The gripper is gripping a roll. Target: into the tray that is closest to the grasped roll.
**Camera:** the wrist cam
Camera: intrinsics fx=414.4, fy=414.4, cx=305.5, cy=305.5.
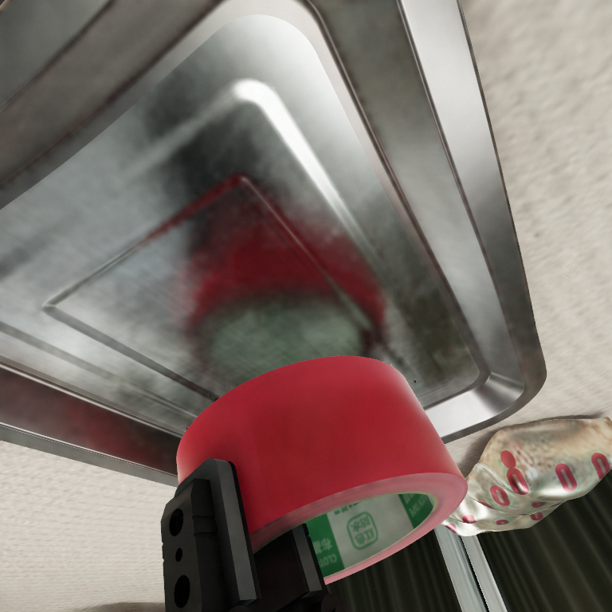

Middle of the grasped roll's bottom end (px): (301, 436)
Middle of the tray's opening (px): (282, 382)
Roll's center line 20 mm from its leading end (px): (316, 481)
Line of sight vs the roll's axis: 63°
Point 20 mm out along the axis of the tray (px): (290, 429)
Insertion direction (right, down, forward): [-0.19, -0.73, 0.66]
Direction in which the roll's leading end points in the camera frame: [-0.30, -0.66, 0.69]
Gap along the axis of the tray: 10.7 mm
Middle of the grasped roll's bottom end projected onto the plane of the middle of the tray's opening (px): (296, 413)
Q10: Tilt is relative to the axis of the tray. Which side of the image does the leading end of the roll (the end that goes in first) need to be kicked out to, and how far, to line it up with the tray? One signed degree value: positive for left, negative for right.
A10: -7°
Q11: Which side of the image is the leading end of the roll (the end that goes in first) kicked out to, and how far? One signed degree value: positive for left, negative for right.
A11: 7°
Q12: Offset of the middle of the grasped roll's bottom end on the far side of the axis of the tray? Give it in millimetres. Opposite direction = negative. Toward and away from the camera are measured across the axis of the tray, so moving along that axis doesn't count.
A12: 28.0
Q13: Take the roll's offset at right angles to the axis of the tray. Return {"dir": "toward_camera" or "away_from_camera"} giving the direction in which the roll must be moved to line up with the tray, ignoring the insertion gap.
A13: {"dir": "toward_camera"}
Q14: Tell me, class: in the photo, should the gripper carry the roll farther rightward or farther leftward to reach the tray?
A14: It should carry it farther leftward.
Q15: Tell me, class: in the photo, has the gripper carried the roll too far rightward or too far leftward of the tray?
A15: It has carried it too far rightward.
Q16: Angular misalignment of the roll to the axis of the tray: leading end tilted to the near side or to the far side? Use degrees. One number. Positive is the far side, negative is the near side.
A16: 4
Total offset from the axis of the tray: 28.2 mm
